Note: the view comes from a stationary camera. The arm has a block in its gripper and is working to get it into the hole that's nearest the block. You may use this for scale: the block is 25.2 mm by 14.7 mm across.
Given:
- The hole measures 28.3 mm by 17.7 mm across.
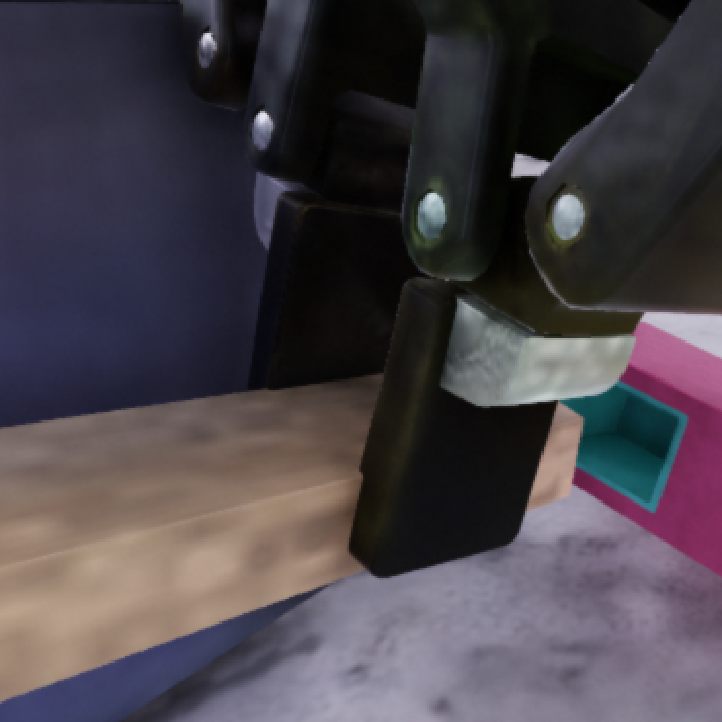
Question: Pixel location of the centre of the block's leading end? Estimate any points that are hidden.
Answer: (528, 423)
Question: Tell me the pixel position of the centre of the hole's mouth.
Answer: (608, 430)
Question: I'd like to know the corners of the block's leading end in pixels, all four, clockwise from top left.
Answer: (488, 354), (585, 417), (571, 496), (479, 429)
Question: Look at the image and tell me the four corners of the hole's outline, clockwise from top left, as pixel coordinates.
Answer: (569, 360), (679, 418), (649, 504), (544, 440)
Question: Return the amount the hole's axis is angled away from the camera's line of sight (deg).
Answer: 40
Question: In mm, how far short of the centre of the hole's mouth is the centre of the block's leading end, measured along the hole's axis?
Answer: 20.7 mm
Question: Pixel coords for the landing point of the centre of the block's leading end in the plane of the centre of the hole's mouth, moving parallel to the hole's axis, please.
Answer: (609, 417)
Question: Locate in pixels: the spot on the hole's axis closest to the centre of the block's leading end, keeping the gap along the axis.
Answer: (527, 438)
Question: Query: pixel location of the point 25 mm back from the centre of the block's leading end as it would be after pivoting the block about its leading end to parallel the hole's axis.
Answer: (390, 434)
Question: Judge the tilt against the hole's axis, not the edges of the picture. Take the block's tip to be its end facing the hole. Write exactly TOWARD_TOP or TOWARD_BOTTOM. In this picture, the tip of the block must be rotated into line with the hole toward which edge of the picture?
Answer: TOWARD_BOTTOM
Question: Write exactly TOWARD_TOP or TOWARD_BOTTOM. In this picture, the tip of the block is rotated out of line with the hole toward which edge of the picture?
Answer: TOWARD_TOP
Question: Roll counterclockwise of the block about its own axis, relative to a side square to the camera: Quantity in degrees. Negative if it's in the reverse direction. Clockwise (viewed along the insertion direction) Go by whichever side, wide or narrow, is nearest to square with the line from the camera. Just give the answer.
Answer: -35
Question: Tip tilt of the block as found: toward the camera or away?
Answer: As found, the tip is tilted 10° toward the camera.
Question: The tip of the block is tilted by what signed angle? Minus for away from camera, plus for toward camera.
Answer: +10°
